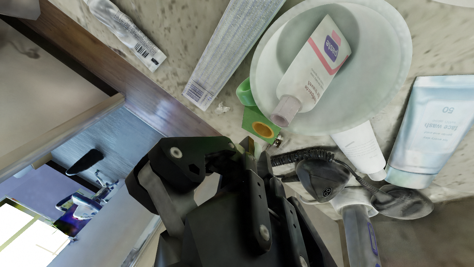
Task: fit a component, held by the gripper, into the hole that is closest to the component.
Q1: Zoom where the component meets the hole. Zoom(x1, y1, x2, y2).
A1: zoom(200, 90, 300, 190)
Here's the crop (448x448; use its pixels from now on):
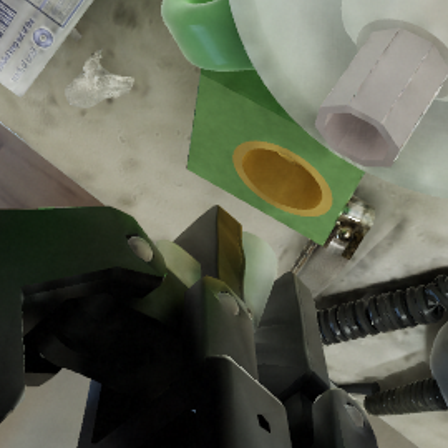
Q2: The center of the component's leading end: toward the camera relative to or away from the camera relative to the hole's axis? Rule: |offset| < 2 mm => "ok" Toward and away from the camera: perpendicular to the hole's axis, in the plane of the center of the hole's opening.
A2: ok
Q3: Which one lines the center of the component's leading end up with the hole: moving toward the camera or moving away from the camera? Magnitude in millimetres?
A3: 0 mm
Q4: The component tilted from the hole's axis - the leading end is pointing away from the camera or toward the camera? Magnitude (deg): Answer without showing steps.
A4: away, 29°
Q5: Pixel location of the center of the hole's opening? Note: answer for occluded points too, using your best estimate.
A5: [281, 180]
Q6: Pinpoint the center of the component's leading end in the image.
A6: [239, 260]
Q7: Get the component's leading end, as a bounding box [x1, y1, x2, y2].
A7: [200, 228, 278, 290]
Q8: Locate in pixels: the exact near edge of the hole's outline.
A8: [294, 159]
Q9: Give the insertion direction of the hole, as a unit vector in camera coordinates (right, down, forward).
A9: [0.53, -0.74, 0.42]
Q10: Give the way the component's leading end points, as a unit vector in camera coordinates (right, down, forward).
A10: [0.25, -0.53, 0.81]
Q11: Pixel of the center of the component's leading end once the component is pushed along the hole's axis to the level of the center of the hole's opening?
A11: [287, 183]
